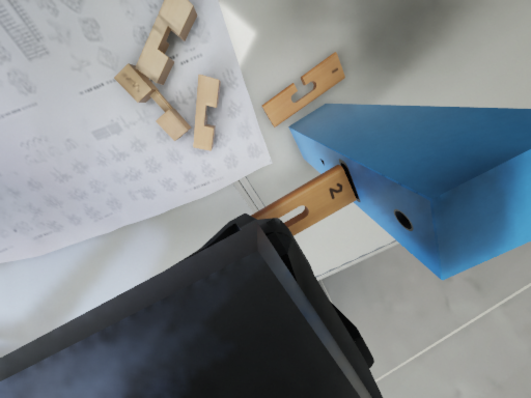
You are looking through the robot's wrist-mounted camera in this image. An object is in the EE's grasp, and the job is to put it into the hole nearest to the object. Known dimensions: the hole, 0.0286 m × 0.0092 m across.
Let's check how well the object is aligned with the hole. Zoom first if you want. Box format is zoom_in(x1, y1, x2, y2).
zoom_in(280, 150, 400, 270)
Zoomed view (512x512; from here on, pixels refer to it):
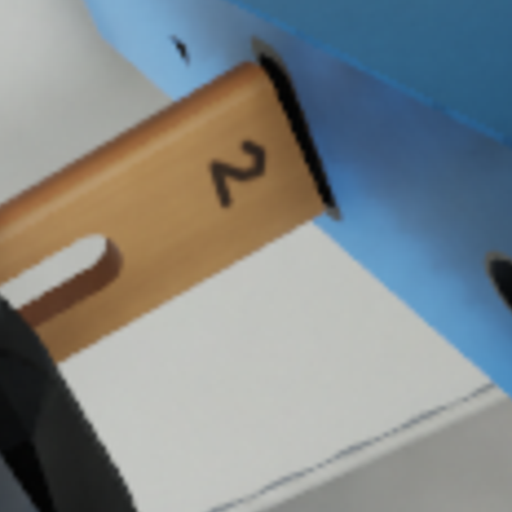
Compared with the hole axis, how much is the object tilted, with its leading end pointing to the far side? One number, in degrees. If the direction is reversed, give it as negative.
4
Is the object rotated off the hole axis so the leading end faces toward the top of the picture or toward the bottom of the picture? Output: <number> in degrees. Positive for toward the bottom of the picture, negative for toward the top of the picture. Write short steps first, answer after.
Leading end at [283, 138]
30 mm back along its center line: [114, 236]
If it were straight, that would be at [111, 234]
The difference has a component of 3.8 px toward the bottom of the picture
At about 6.38 px/mm, that's 3.8 / 6.38 = 0.6 mm
Its back end leans asin(0.6 / 30) = 1° that way, so its leading end points toward the top of the picture
Answer: -1
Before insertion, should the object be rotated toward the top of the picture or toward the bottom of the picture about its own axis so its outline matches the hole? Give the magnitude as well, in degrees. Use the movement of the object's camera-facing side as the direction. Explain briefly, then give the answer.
Across its leading end, its midline runs from [250, 61] to [315, 210]
Matched to the hole, that would run from [256, 63] to [308, 206]
So it's rolled about 8° toward the top of the picture
Answer: down, 8°
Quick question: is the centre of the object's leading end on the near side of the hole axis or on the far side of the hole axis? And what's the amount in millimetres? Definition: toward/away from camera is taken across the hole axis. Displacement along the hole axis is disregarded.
Hard to tell from this view: somewhere between 2.0 mm to the near side and 9.0 mm to the far side. A closer look or another angle would help.
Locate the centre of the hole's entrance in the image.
[297, 133]
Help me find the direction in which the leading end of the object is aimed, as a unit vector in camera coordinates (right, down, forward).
[0.86, -0.51, -0.07]
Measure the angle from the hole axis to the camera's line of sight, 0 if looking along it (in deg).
74°
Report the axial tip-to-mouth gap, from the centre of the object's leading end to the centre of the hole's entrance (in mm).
2.2 mm
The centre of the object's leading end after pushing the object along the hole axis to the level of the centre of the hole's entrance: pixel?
[296, 131]
